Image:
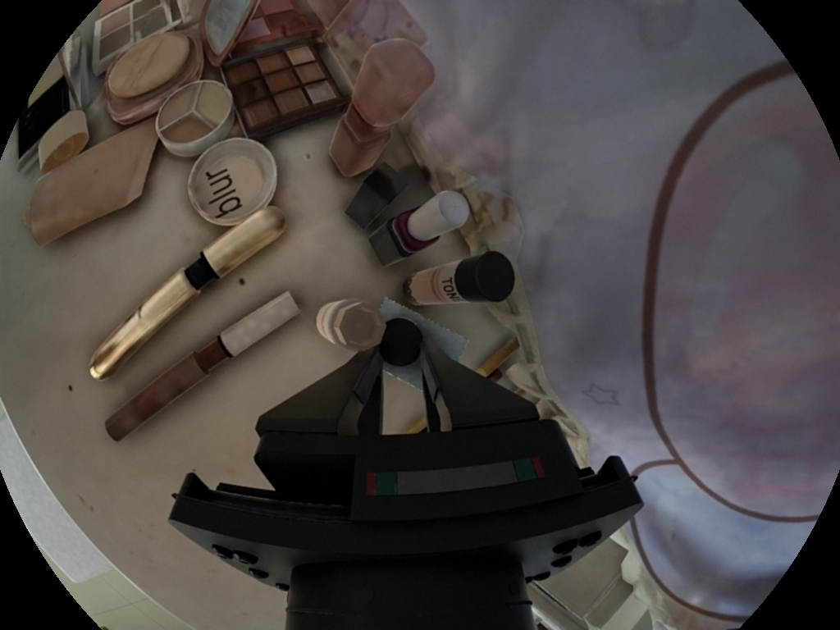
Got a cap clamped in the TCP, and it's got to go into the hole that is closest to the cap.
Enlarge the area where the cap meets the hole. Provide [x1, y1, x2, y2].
[340, 290, 440, 390]
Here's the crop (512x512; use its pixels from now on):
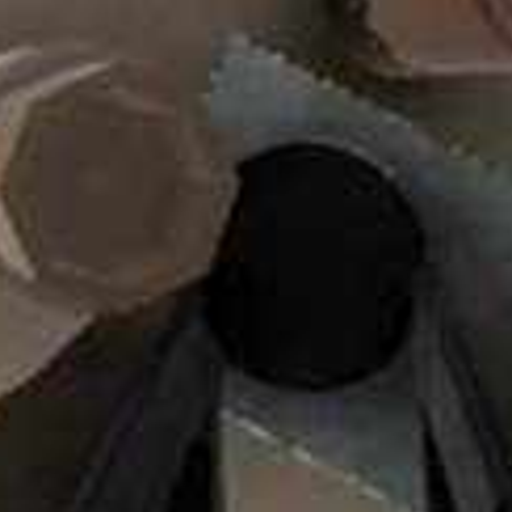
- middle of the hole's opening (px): (307, 269)
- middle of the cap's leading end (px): (311, 245)
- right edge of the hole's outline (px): (418, 269)
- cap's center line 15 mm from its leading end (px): (305, 261)
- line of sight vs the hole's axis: 6°
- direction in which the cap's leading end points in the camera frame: [-0.03, -0.01, 1.00]

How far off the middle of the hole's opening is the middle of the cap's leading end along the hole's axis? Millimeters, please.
Can't tell exactly from nearly end-on: probably 0 to 12 mm. A look from the side would help.
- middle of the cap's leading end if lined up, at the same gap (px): (305, 269)
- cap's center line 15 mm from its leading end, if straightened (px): (294, 237)
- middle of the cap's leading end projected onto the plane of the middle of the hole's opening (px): (313, 246)

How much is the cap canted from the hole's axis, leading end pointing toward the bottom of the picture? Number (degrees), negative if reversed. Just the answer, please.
-7

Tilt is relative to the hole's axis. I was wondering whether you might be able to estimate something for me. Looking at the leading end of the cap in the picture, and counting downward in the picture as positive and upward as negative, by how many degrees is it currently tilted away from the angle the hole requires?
-7°

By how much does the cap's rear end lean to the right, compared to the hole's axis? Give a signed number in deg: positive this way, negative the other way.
4

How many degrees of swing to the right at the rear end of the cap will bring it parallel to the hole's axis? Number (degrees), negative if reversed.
-4

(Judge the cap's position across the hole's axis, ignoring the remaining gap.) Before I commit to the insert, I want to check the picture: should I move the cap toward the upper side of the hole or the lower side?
Move it toward the lower side in the picture.

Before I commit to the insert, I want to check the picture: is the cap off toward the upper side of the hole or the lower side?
It's off toward the upper side in the picture.
